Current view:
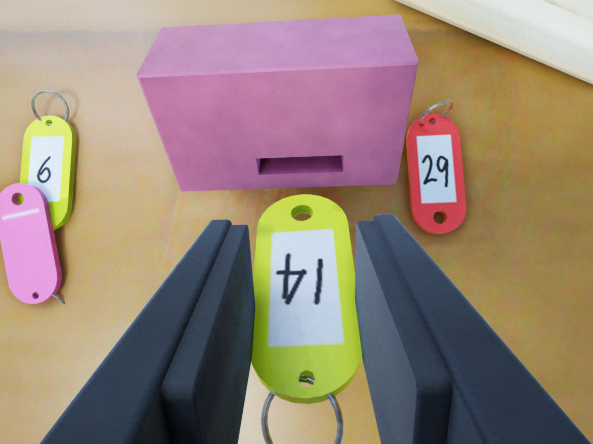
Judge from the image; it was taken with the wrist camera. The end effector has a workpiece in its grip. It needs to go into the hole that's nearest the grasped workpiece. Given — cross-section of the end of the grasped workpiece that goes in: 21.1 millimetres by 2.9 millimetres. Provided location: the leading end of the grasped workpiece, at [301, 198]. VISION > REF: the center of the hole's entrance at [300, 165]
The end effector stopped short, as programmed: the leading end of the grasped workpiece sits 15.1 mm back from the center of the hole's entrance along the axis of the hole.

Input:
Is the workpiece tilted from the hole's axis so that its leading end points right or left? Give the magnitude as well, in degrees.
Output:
left, 1.2°
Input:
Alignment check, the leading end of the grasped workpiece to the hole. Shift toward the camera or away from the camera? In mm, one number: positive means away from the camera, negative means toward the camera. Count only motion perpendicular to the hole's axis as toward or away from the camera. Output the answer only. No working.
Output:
1.9
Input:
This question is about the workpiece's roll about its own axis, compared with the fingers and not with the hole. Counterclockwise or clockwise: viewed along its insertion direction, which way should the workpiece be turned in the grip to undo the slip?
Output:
It should be turned clockwise in the grip.
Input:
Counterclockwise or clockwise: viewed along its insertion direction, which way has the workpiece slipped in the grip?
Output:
It has slipped counterclockwise in the grip.
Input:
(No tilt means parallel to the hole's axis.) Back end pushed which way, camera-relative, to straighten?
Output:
Away from the camera.
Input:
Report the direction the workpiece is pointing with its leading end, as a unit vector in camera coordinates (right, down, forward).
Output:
[-0.01, -0.73, 0.69]
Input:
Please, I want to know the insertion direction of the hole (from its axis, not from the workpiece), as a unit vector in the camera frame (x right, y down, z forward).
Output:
[0.01, -0.75, 0.66]
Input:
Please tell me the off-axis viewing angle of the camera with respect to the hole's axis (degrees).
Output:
40.5°
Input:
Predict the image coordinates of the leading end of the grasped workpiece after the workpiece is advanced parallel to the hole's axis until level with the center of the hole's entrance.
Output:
[301, 159]
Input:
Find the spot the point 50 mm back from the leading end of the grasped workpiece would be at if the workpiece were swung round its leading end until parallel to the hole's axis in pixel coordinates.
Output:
[301, 407]
